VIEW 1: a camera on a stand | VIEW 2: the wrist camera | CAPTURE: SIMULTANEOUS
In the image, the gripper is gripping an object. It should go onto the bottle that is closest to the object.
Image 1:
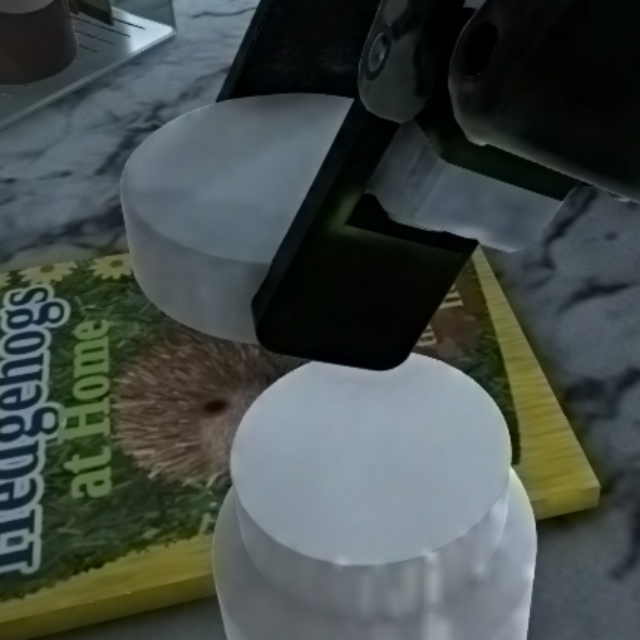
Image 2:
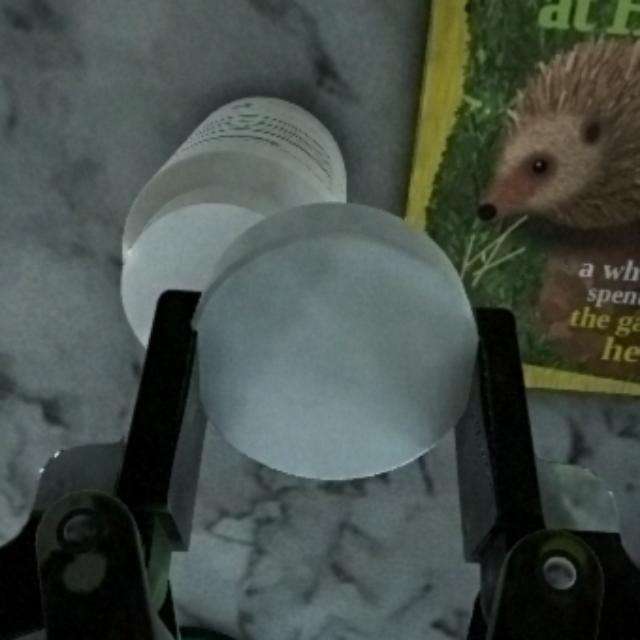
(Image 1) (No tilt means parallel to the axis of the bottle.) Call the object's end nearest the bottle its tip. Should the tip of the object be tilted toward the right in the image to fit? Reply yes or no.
yes
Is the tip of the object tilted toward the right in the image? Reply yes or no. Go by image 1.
no
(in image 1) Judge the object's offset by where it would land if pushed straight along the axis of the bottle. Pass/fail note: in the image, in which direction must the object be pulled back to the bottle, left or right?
Right
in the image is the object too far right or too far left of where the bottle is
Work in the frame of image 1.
too far left
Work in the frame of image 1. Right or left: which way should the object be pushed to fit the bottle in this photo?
It should be pushed to the right.
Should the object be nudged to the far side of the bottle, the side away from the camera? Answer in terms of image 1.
No
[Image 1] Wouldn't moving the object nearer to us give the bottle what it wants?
Yes
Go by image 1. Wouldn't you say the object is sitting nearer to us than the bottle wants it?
No
